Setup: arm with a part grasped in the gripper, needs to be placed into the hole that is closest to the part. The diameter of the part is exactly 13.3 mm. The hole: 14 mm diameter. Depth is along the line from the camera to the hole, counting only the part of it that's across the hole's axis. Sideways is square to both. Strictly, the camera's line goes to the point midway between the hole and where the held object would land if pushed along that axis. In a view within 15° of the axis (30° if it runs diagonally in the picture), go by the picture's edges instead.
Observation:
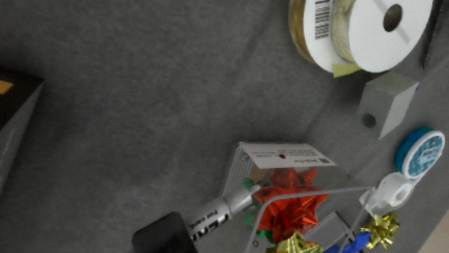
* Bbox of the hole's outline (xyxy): [361, 113, 376, 127]
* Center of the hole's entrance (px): (368,120)
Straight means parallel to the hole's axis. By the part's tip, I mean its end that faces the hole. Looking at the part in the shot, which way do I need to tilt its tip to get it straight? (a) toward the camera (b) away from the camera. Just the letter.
b
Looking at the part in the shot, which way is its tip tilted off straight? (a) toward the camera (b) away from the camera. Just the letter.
a
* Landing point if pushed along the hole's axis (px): (370,115)
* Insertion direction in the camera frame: [0.78, -0.28, 0.56]
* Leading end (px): (259,186)
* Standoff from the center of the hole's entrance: 122.6 mm
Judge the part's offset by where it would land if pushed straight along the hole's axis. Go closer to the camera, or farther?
Farther.
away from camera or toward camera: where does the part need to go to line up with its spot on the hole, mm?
away from camera, 4.7 mm
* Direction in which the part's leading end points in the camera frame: [0.82, -0.32, 0.48]
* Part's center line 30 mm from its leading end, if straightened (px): (214,215)
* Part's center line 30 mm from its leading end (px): (212,214)
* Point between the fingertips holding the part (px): (161,236)
